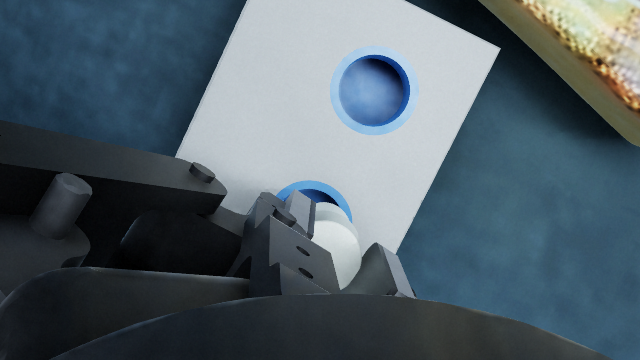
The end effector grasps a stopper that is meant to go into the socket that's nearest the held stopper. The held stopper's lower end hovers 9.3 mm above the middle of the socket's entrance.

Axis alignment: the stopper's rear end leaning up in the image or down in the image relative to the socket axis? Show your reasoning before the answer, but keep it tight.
Leading end at [323, 227]
20 mm back along its center line: [323, 246]
If it were straight, that would be at [323, 241]
The difference has a component of 5.5 px down in the image
At about 3.52 px/mm, that's 5.5 / 3.52 = 1.6 mm
Its rear end leans asin(1.6 / 20) = 5° that way, so its leading end points up in the image
Answer: Down

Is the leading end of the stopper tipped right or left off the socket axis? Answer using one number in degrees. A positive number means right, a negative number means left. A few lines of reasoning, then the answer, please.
Leading end at [323, 227]
20 mm back along its center line: [323, 246]
If it were straight, that would be at [323, 241]
The difference has a component of 0.1 px right
At about 3.59 px/mm, that's 0.1 / 3.59 = 0.0 mm
Its rear end leans asin(0.0 / 20) = 0° that way
Answer: 0

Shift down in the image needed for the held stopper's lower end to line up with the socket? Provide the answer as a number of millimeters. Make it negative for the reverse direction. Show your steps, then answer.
Leading end at [323, 227], socket at [309, 223]
Gap along the axis ≈ 9.3 mm
Pushed straight in, it lands at [323, 222]
Its miss has a component of 1.4 px up in the image
Scale that way ≈ 3.04 px/mm
Offset = 1.4 / 3.04 = 0.5 mm
Answer: +0.5

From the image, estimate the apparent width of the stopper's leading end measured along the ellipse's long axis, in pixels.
54 px

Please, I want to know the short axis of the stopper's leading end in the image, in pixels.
51 px

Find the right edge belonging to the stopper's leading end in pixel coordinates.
[350, 227]

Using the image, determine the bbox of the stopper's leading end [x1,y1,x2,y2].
[296, 201, 350, 253]

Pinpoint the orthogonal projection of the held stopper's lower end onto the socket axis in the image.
[308, 229]
